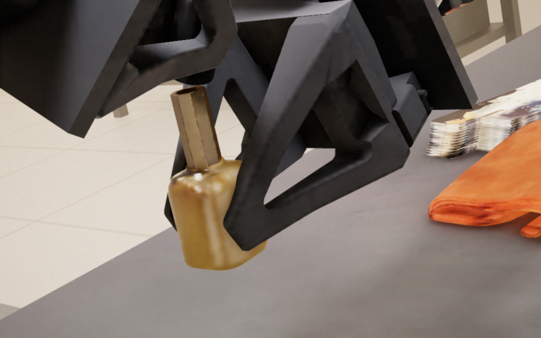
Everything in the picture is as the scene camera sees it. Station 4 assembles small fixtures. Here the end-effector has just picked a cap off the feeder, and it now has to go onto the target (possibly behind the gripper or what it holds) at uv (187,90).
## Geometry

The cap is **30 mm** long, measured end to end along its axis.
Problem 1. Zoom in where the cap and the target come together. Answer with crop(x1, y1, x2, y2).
crop(120, 0, 260, 140)
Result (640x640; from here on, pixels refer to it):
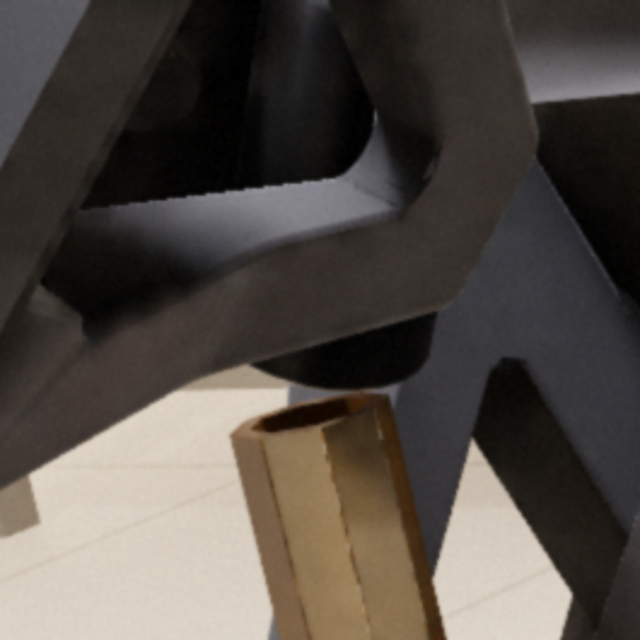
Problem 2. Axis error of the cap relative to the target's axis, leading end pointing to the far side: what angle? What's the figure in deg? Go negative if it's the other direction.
18
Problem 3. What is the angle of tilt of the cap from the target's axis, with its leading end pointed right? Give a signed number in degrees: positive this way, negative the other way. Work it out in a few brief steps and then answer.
Leading end at x=320, y=344
10 mm back along its center line: x=340, y=220
If it were straight, that would be at x=289, y=209
The difference has a component of 47.6 px right
At about 14.02 px/mm, that's 47.6 / 14.02 = 3.4 mm
Its top leans asin(3.4 / 10) = 20° that way, so its leading end points left
Answer: -20
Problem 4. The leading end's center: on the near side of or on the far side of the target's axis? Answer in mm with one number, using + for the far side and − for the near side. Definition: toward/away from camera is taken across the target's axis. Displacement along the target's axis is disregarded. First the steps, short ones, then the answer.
Leading end at x=320, y=344, target at x=308, y=414
Gap along the axis ≈ 4.7 mm
Pushed straight on, it lands at x=335, y=407
Its miss has a component of 0.8 px to the far side
Scale that way ≈ 2.62 px/mm
Offset = 0.8 / 2.62 = 0.3 mm
Answer: 0.3
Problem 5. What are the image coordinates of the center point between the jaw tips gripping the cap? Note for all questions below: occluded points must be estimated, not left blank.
x=382, y=188
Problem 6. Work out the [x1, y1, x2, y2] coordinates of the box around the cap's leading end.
[211, 293, 428, 397]
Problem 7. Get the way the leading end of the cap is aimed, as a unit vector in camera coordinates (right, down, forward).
[-0.19, 0.84, 0.52]
